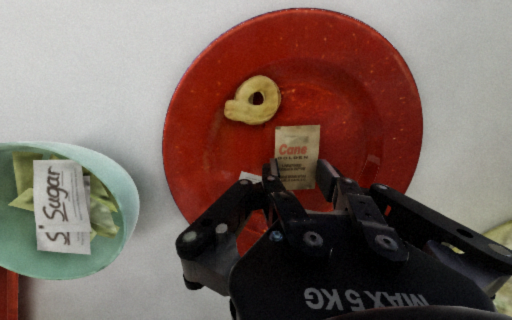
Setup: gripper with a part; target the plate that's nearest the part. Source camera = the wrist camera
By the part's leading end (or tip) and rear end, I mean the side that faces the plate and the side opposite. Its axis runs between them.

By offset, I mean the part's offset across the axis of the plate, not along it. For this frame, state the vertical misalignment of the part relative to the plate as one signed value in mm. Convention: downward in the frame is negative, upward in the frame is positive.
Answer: +8.7 mm
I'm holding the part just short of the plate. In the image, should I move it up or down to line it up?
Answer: down
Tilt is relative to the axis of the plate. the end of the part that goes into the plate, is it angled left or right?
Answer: right
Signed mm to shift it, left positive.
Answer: -5.4 mm
